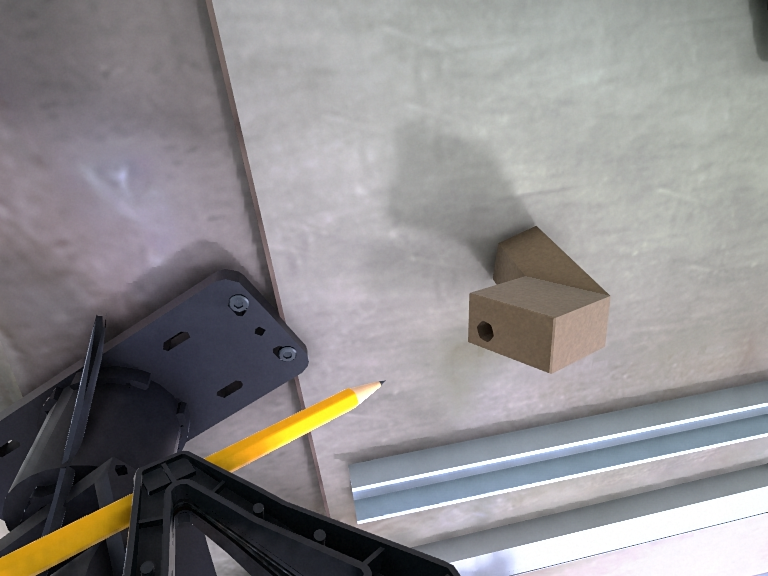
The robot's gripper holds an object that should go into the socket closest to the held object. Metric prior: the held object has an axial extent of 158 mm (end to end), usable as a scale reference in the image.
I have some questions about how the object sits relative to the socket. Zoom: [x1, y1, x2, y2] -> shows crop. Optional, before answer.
[280, 220, 510, 450]
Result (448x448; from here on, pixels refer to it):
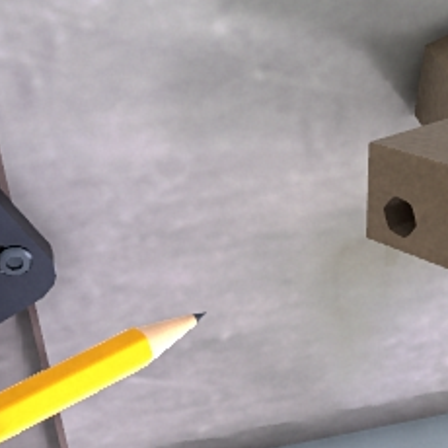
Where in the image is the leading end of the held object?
(206, 312)
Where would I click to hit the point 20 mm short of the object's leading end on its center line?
(121, 355)
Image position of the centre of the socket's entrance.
(399, 216)
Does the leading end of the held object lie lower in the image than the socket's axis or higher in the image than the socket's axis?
Lower
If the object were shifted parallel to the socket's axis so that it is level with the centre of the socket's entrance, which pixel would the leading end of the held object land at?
(393, 239)
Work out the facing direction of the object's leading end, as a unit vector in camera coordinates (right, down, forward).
[0.73, -0.26, 0.63]
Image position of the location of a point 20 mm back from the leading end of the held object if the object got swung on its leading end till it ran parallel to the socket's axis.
(116, 347)
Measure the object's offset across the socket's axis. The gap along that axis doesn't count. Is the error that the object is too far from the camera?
Yes
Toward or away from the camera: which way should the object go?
Toward the camera
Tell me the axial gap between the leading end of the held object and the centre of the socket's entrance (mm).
51.4
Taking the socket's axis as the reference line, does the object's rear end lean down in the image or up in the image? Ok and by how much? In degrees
4° down
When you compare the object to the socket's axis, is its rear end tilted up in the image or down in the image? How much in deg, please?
4° down
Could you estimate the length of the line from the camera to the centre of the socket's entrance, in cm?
21.9 cm
